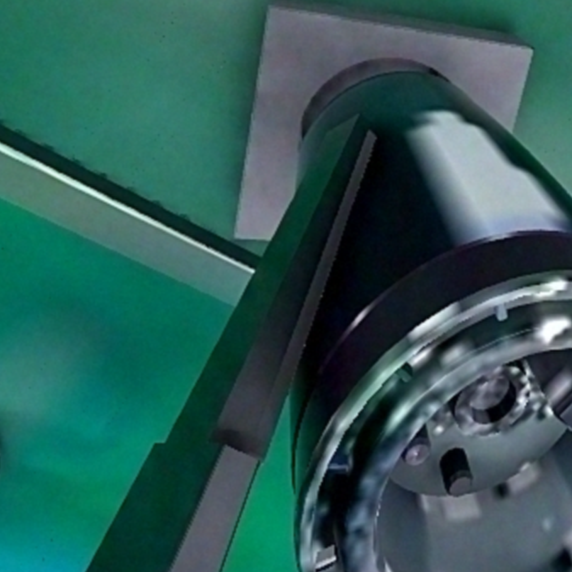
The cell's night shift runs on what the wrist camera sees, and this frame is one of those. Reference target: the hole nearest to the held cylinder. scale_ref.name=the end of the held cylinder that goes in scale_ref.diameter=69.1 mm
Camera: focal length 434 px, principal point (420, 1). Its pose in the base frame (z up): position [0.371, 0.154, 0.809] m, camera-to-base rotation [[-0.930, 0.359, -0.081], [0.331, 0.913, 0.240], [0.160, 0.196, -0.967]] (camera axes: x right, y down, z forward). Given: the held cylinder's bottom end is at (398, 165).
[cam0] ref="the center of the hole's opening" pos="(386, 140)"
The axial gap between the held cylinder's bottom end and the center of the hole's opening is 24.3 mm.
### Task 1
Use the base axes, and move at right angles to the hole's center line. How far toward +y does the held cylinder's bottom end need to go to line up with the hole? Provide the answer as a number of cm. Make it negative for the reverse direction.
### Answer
0.28
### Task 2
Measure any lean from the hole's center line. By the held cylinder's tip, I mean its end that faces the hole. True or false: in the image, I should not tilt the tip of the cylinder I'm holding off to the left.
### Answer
True
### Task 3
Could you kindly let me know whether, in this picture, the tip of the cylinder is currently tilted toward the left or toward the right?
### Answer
The tip is tilted toward the left.
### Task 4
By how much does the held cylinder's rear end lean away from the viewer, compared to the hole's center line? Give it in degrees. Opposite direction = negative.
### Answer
-1
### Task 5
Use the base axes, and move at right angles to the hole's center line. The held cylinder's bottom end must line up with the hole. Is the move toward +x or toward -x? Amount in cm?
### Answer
0.32 cm +x
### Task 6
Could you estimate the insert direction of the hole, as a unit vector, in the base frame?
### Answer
[0.00, 0.00, -1.00]
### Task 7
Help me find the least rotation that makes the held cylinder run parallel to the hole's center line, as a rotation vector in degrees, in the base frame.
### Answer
[0, 6, 0]
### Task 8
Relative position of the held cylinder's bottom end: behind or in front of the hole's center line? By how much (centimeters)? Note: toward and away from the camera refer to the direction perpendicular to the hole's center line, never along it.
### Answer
0.34 cm in front
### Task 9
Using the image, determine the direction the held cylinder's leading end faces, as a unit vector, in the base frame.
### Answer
[0.10, 0.01, -0.99]
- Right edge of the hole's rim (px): (470, 121)
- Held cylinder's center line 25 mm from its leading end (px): (415, 208)
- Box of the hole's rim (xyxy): [297, 57, 470, 216]
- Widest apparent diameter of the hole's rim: 175 px
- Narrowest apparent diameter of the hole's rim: 156 px
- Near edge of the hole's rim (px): (371, 59)
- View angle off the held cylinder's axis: 32 deg
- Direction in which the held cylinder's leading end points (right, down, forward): [-0.25, -0.15, 0.95]
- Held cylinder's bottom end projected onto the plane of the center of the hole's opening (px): (391, 131)
